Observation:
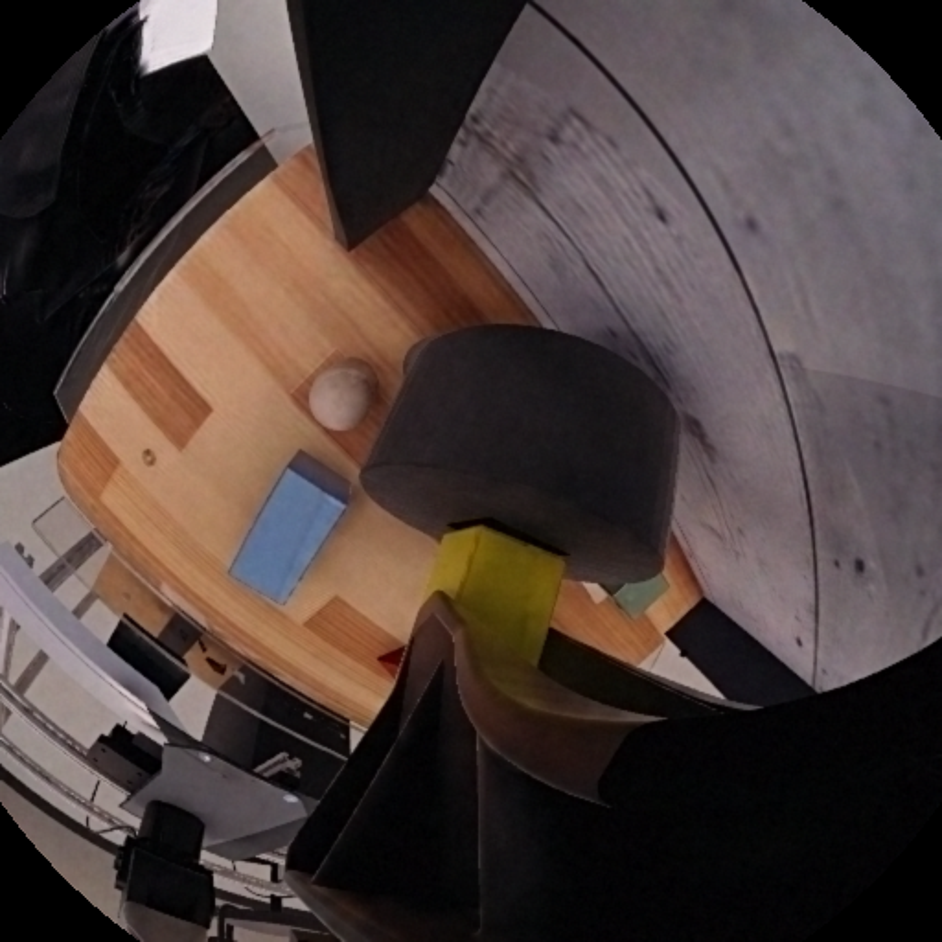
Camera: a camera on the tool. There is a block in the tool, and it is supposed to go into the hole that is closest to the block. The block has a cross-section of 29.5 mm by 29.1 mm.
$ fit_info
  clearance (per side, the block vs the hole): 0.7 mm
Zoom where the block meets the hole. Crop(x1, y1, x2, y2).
crop(370, 430, 620, 680)
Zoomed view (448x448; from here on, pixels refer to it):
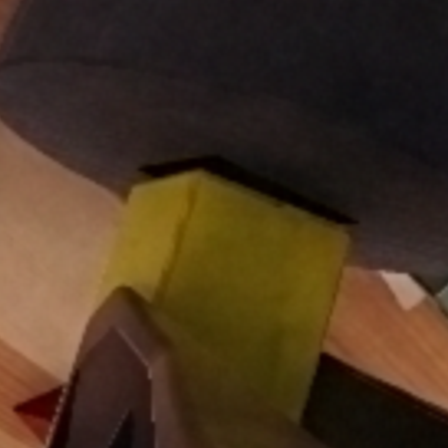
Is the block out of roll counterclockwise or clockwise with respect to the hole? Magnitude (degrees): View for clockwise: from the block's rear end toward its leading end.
Counterclockwise, 4.8°
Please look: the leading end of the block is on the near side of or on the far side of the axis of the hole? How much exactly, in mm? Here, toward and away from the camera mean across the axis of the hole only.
Unclear from this view: somewhere between 8.0 mm to the near side and 4.0 mm to the far side. I'd look again from closer, or from another side.
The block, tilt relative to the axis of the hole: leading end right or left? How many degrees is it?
Left, 1.2°
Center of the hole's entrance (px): (243, 195)
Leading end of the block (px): (238, 205)
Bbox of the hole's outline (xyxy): [134, 154, 363, 225]
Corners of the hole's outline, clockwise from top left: (134, 168), (216, 154), (363, 223), (263, 225)
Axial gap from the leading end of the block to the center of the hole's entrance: 3.0 mm
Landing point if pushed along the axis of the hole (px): (243, 188)
